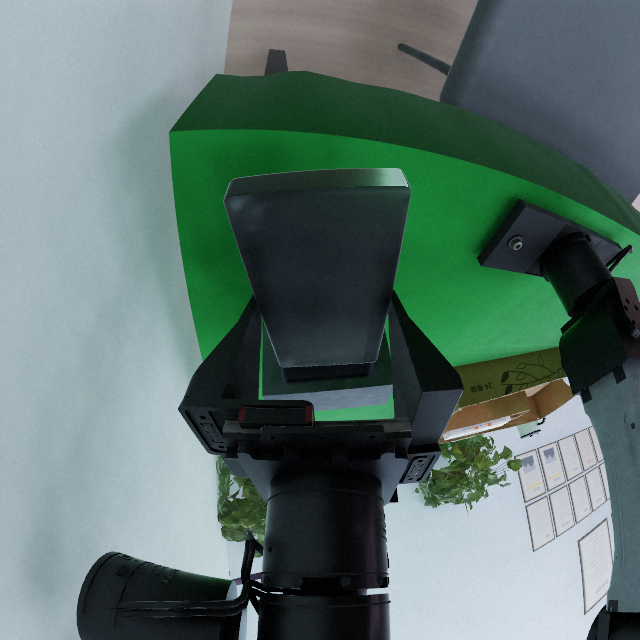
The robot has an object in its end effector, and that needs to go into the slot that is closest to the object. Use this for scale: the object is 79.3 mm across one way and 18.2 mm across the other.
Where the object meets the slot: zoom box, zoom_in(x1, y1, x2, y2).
zoom_in(110, 100, 450, 440)
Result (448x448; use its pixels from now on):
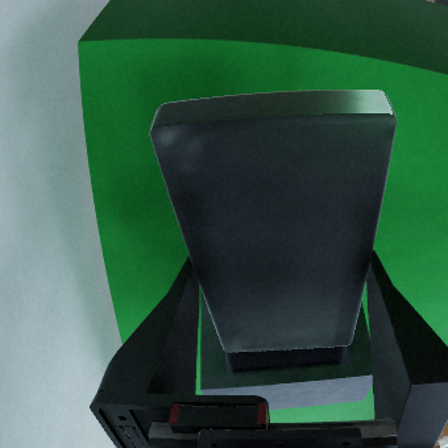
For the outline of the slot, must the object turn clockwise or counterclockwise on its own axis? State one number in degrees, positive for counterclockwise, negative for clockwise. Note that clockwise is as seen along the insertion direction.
+2
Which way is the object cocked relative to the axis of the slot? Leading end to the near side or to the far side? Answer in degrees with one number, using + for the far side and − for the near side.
0
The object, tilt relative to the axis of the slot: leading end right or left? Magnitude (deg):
Right, 1°
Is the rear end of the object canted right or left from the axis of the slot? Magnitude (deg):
Left, 1°
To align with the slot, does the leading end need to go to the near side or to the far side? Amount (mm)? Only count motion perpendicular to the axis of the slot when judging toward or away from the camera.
Near side, 3.3 mm
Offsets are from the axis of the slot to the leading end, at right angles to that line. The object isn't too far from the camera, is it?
Yes, it is.
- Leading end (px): (287, 337)
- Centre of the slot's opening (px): (287, 354)
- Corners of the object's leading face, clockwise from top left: (225, 328), (347, 322), (350, 346), (225, 353)
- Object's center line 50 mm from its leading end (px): (284, 294)
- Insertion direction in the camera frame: [0.03, 0.55, 0.84]
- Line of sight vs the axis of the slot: 24°
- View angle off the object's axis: 27°
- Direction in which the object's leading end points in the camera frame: [0.05, 0.55, 0.84]
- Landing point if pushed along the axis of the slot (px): (287, 350)
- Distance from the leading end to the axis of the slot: 3.3 mm
